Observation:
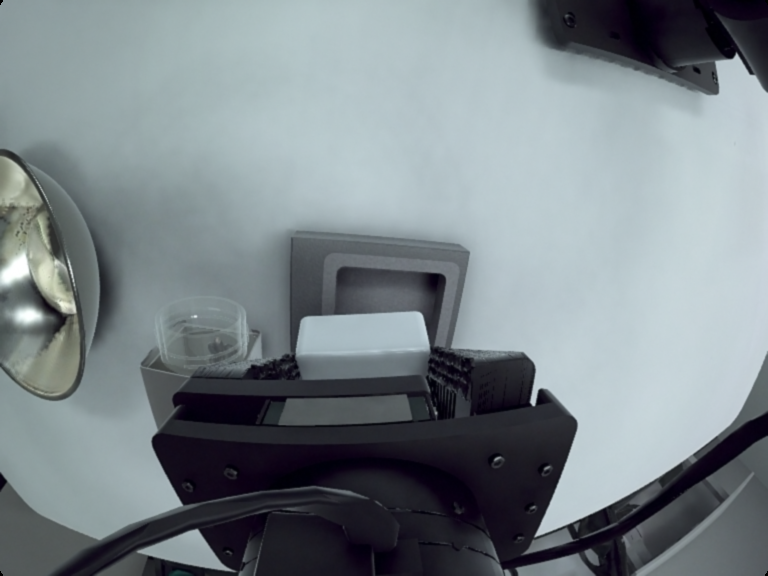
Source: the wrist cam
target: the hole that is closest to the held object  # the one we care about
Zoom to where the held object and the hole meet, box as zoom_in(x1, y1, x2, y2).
zoom_in(270, 230, 510, 470)
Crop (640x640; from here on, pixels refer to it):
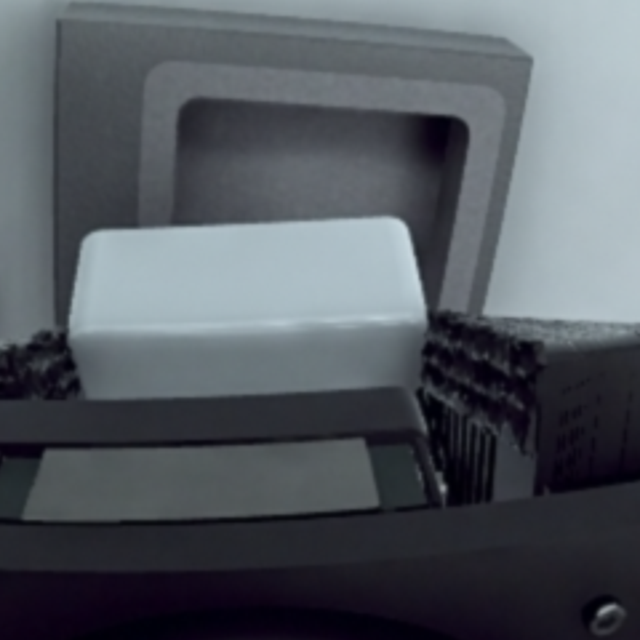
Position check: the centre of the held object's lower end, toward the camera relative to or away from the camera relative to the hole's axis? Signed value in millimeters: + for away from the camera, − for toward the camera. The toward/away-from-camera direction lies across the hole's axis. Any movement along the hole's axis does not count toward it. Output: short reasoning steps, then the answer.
Leading end at [251, 332], hole at [313, 242]
Gap along the axis ≈ 14.5 mm
Pushed straight in, it lands at [247, 296]
Its miss has a component of 42.2 px away from the camera
Scale that way ≈ 4.15 px/mm
Offset = 42.2 / 4.15 = 10.2 mm
=> 10.2
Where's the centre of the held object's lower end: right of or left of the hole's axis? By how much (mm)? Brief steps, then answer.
Leading end at [251, 332], hole at [313, 242]
Gap along the axis ≈ 14.5 mm
Pushed straight in, it lands at [247, 296]
Its miss has a component of 73.9 px left
Scale that way ≈ 4.71 px/mm
Offset = 73.9 / 4.71 = 15.7 mm
=> left, 15.7 mm
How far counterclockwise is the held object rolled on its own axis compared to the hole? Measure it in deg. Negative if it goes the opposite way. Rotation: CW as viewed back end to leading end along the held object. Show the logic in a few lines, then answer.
Across its leading end, its midline runs from [105, 337] to [398, 323]
Matched to the hole, that would run from [102, 324] to [395, 337]
So it's rolled about 8° counterclockwise
=> 8
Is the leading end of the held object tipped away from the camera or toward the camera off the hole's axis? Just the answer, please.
toward
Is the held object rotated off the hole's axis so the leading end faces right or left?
right
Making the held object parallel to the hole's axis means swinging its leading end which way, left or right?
left
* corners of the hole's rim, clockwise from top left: [178, 95], [473, 117], [426, 364], [164, 356]
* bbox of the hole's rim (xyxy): [164, 95, 473, 364]
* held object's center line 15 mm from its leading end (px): [253, 392]
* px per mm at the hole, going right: 4.8
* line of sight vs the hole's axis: 27°
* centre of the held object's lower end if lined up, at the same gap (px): [321, 275]
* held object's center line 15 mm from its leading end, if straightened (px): [255, 374]
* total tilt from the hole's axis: 18°
